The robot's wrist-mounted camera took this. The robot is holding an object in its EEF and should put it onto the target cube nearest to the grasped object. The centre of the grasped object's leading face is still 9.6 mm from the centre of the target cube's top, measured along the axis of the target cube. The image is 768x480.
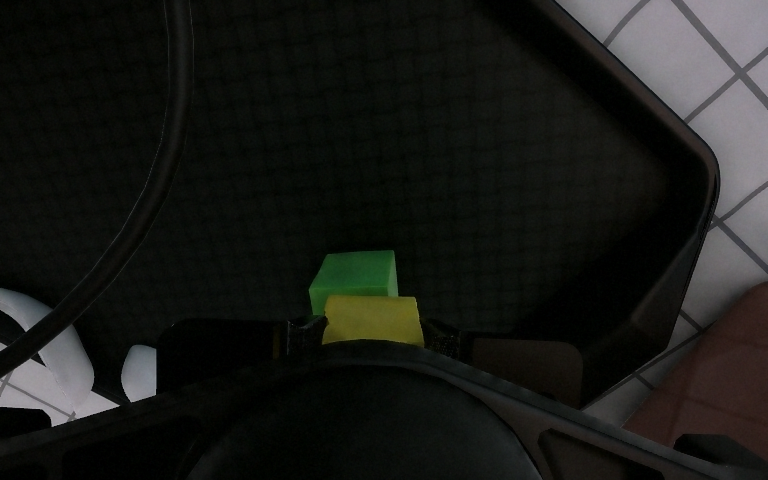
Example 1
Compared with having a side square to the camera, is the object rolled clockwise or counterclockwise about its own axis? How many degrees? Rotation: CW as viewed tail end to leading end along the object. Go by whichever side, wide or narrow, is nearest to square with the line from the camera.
0°

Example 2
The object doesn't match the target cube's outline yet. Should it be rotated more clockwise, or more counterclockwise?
It should be rotated more counterclockwise.

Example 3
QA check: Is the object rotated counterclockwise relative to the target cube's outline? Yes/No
No

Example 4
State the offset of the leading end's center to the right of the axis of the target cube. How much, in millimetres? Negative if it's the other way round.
9.0

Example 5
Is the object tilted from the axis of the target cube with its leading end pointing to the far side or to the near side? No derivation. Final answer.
Far side

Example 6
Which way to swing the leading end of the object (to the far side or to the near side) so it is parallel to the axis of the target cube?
Near side

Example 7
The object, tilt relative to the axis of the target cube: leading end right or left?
Left

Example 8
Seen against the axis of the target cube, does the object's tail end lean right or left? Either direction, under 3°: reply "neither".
Right

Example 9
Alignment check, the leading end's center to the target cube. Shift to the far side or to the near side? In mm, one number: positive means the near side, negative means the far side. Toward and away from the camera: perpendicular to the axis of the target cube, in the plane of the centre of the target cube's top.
-4.5

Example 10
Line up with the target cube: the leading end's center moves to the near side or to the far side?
Far side

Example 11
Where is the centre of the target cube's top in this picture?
(351, 321)

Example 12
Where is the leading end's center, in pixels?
(371, 331)

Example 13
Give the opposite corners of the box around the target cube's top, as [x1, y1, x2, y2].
[307, 287, 394, 352]

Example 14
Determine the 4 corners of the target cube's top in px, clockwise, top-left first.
(307, 289), (387, 287), (394, 351), (319, 352)

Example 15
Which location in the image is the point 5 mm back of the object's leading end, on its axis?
(371, 338)

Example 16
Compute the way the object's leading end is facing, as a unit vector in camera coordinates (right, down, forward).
[-0.02, -0.28, 0.96]

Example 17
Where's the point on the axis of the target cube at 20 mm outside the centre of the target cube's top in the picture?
(343, 352)

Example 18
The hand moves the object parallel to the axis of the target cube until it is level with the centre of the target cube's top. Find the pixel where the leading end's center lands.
(373, 317)

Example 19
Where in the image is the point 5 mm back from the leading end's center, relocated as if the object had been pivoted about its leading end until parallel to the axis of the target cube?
(369, 339)

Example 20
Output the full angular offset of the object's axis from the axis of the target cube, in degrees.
11
